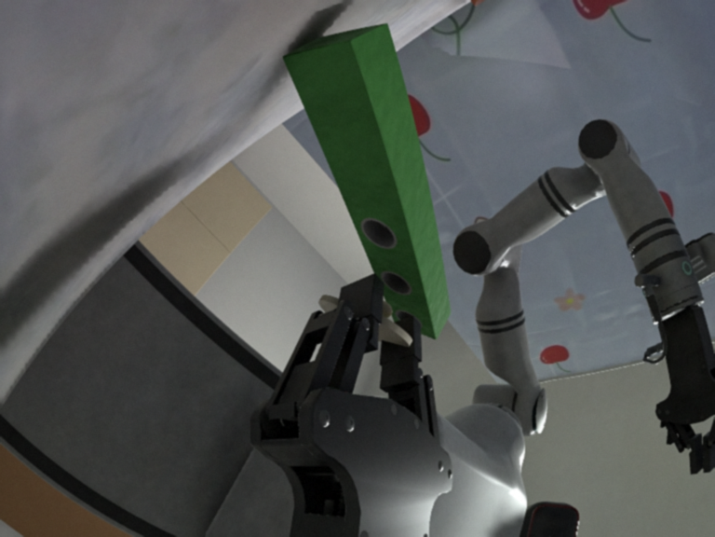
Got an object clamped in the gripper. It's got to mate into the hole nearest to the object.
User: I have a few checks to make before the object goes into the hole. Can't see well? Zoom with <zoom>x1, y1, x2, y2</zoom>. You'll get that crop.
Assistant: <zoom>340, 240, 440, 340</zoom>
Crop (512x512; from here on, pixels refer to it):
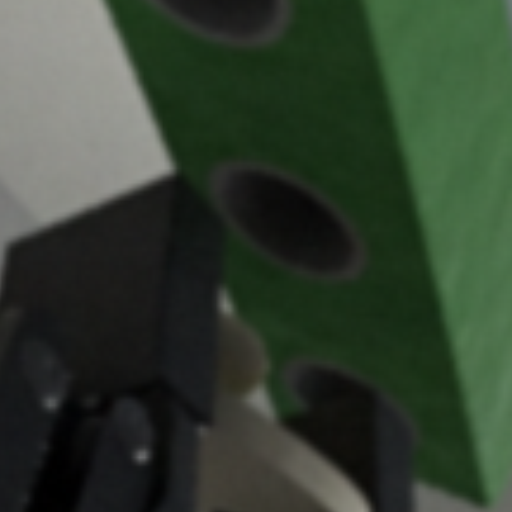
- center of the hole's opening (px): x=286, y=222
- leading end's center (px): x=222, y=317
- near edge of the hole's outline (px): x=306, y=191
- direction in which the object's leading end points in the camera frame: [0.49, -0.79, 0.37]
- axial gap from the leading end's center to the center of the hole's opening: 12.1 mm
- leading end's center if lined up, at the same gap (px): x=223, y=318
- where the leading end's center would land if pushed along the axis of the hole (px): x=285, y=221
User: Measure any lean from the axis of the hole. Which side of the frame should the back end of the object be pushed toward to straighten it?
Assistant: Left
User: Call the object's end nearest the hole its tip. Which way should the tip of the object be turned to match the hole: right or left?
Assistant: Right
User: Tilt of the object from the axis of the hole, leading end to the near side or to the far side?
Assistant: near side
